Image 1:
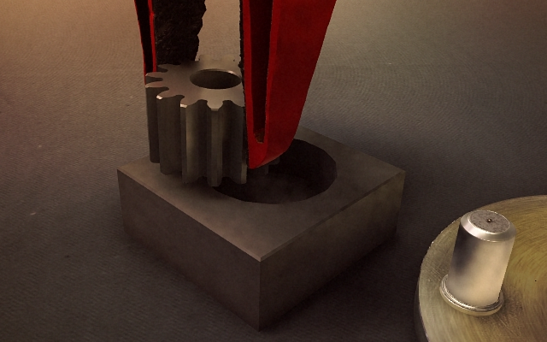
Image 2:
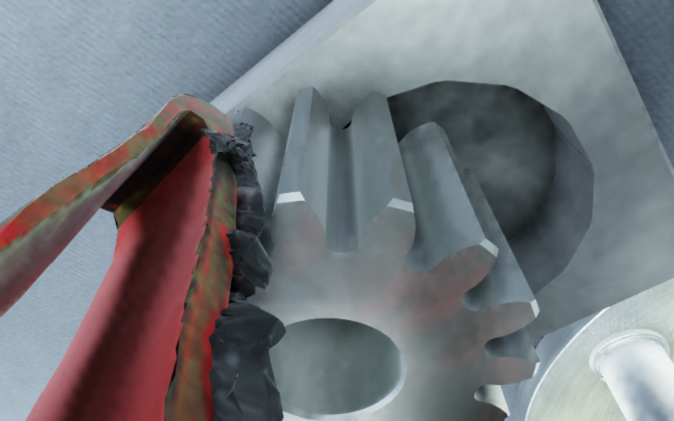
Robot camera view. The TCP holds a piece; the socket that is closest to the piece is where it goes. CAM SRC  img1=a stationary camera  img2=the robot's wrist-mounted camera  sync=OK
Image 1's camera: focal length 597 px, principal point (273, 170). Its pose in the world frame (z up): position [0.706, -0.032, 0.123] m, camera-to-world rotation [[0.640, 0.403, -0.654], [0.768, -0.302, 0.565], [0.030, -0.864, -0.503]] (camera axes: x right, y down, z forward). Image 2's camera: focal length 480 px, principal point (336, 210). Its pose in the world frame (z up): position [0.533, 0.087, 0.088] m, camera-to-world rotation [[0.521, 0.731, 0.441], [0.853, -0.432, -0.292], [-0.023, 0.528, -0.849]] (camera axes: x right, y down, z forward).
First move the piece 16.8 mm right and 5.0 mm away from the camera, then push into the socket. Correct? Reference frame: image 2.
Yes. It's already straight, so go ahead.
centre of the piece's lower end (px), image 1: (215, 152)
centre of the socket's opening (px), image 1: (269, 166)
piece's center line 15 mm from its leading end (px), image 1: (215, 110)
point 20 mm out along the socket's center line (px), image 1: (270, 110)
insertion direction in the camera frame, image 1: [-0.03, 0.86, 0.50]
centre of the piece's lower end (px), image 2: (330, 227)
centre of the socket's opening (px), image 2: (443, 223)
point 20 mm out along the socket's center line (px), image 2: (471, 315)
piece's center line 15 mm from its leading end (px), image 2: (329, 299)
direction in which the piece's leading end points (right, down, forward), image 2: [0.00, -0.55, 0.84]
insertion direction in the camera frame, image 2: [0.02, -0.53, 0.85]
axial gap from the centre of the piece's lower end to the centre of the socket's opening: 4.7 mm
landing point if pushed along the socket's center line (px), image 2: (331, 209)
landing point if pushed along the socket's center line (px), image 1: (215, 165)
